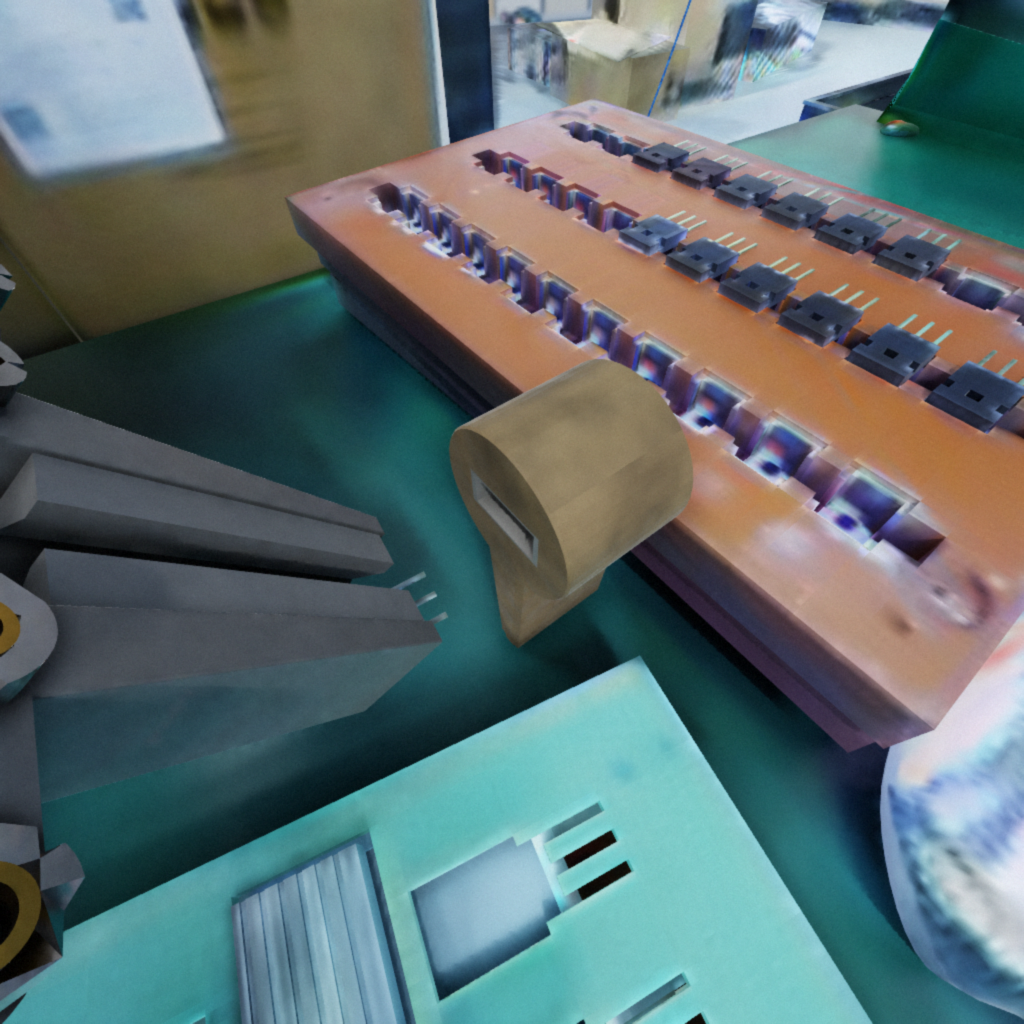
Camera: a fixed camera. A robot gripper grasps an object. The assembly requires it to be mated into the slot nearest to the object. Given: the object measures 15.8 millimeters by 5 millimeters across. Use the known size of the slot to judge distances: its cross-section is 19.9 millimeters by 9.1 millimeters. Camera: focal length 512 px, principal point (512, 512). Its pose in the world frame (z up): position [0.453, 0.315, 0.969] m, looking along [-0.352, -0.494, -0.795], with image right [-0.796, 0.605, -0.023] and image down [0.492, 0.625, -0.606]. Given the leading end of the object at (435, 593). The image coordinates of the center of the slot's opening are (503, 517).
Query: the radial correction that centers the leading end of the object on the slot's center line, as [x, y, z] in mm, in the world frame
[0.0, 0.7, 13.1]

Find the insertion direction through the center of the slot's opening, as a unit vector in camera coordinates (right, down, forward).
[0.80, -0.49, 0.35]

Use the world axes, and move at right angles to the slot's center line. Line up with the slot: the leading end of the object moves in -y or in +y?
+y

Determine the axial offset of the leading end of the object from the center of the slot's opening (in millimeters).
18.4 mm

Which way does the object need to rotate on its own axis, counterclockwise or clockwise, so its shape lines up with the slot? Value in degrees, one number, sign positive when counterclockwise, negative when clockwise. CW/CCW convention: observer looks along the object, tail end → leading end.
4

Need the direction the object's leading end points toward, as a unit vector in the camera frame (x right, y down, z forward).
[0.86, -0.44, 0.24]

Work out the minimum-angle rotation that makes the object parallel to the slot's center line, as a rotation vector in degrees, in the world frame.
[0, -3, 7]

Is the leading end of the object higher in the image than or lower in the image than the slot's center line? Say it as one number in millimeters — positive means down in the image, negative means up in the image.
6.0

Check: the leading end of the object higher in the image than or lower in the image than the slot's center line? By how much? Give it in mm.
lower, 6.0 mm

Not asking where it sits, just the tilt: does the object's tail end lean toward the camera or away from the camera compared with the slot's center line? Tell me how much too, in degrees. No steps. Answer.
away, 7°

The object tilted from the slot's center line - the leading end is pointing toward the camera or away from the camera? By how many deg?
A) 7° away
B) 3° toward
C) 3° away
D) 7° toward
D

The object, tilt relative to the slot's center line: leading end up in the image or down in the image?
down

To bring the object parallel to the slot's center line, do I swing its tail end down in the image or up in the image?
down

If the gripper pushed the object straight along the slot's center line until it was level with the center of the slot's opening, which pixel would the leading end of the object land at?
(503, 549)

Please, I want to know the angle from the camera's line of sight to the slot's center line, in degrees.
71°

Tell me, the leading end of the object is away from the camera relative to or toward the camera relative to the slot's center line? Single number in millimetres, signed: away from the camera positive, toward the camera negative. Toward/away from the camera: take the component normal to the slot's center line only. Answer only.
11.6

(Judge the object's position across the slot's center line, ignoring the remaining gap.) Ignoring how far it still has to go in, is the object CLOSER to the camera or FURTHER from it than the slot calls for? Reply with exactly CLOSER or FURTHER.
FURTHER
